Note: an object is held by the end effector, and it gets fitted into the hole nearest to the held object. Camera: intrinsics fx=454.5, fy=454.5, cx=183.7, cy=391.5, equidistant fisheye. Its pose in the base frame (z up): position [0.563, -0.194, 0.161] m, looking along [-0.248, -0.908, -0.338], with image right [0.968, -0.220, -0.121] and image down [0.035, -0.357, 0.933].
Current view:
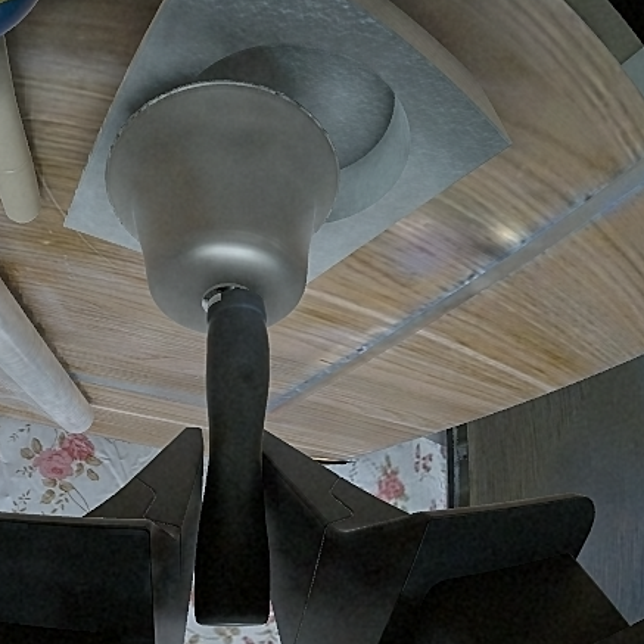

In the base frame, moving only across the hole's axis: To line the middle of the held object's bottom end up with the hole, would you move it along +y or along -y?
+y
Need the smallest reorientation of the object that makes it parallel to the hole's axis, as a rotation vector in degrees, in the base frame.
[7, -7, 0]
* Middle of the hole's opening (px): [291, 148]
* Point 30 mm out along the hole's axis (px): [293, 215]
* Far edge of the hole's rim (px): [282, 225]
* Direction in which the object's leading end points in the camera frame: [0.03, -0.88, 0.48]
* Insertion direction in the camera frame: [0.12, -0.93, 0.34]
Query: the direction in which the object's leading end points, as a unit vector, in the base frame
[-0.12, -0.12, -0.98]
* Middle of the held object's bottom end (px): [222, 184]
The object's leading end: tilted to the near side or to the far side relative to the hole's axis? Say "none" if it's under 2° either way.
Far side
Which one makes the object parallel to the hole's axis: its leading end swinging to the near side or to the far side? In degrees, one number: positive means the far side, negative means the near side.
-8
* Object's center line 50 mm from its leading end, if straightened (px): [208, 314]
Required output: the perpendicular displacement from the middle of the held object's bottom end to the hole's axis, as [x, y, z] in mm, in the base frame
[22.6, 7.6, 0.0]
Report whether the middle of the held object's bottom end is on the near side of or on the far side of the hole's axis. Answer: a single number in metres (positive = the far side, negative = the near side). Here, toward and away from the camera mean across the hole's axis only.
0.0104
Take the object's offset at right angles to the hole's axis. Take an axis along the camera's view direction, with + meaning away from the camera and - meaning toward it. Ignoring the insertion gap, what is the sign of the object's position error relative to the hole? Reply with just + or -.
+
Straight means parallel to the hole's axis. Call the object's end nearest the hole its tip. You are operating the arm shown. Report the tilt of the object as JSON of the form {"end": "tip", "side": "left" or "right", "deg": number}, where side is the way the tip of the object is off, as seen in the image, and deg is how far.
{"end": "tip", "side": "left", "deg": 6}
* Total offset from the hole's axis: 0.0239 m
